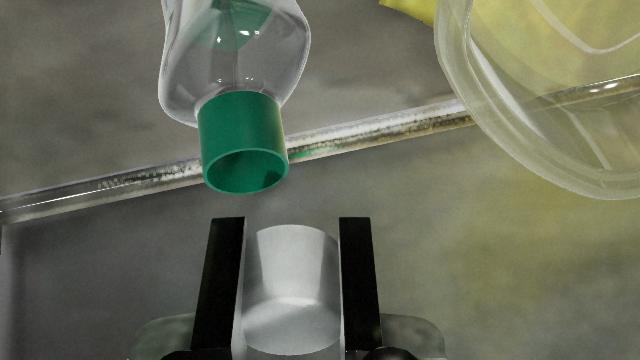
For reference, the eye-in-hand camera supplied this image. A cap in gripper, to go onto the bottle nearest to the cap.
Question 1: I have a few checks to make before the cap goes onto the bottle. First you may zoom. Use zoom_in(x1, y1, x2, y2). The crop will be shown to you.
zoom_in(110, 40, 430, 360)
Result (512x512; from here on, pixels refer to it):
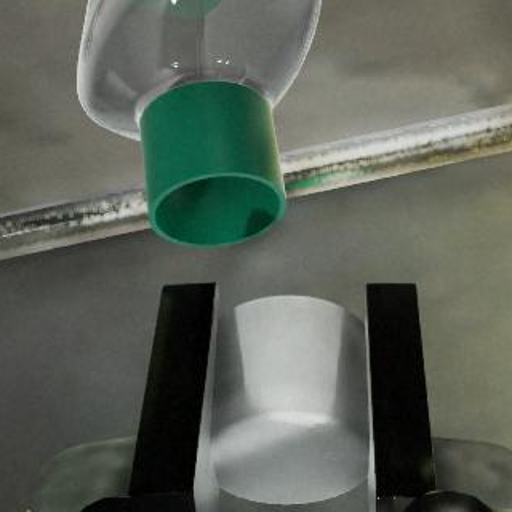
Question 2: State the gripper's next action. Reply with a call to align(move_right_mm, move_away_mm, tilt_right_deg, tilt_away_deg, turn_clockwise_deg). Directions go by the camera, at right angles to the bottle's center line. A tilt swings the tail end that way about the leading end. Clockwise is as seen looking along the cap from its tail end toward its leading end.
align(-7.0, -2.4, 7, 10, 0)
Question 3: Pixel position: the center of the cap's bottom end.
[287, 345]
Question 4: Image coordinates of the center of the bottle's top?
[218, 211]
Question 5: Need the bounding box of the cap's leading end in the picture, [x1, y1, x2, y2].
[204, 294, 369, 391]
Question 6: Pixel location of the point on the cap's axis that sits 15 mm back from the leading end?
[288, 439]
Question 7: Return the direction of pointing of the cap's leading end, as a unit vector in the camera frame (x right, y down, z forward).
[-0.03, -0.75, 0.66]
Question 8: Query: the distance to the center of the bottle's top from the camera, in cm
17.7 cm
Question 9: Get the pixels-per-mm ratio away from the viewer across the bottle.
3.6
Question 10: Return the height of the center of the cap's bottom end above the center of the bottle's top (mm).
21.7 mm
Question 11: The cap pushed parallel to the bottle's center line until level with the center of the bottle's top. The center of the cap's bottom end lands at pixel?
[267, 213]
